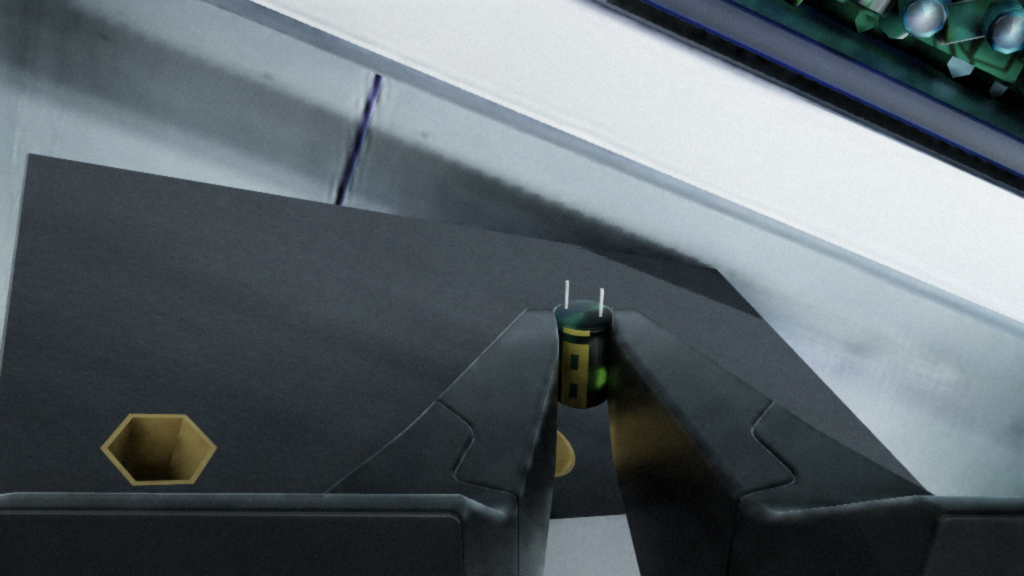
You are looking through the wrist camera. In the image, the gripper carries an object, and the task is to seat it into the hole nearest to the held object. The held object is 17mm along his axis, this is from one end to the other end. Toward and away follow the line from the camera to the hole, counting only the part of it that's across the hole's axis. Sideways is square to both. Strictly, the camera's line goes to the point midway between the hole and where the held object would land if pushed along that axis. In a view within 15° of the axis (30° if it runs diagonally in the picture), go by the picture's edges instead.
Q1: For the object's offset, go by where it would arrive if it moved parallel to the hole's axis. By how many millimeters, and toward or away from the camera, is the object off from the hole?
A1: 5.4 mm toward the camera.
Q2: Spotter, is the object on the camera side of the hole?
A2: Yes
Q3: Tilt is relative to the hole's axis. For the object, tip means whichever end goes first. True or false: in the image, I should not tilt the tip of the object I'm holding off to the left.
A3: False
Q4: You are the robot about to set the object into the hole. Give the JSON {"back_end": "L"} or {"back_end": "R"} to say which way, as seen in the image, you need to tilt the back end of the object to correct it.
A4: {"back_end": "R"}
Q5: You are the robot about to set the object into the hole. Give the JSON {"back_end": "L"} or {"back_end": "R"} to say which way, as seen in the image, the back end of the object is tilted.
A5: {"back_end": "L"}
